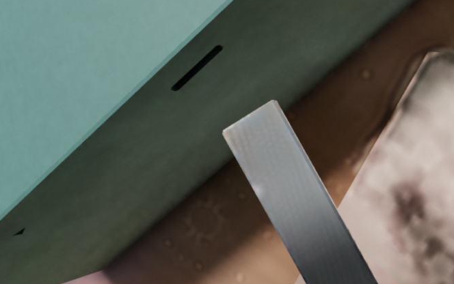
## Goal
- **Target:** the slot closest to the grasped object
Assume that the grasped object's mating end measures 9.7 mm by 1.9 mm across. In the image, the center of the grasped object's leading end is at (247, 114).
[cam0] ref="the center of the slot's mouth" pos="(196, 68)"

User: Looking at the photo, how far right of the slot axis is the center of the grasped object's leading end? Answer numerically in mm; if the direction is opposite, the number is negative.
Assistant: 1.9
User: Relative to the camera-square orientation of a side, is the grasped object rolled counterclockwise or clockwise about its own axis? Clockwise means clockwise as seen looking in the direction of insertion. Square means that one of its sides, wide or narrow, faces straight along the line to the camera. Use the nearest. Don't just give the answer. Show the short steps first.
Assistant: Across its leading end, its midline runs from (221, 130) to (275, 98)
Square to the camera, that would run from (219, 130) to (276, 98)
So it's rolled about 15° counterclockwise
Answer: counterclockwise
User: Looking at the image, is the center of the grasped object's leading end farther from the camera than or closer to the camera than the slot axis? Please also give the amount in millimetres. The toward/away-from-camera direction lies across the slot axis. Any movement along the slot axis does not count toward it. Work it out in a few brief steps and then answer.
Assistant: Leading end at (247, 114), slot at (196, 68)
Gap along the axis ≈ 11.7 mm
Pushed straight in, it lands at (201, 54)
Its miss has a component of 7.8 px closer to the camera
Scale that way ≈ 2.31 px/mm
Offset = 7.8 / 2.31 = 3.4 mm
Answer: closer, 3.4 mm
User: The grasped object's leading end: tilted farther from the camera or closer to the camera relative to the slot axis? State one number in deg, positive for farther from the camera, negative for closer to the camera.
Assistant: -8
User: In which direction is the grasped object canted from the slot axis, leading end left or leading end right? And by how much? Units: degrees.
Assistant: right, 8°
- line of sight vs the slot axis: 70°
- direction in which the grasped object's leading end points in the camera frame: [-0.49, -0.87, 0.00]
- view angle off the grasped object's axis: 84°
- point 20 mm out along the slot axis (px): (273, 169)
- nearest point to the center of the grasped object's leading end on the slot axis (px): (241, 126)
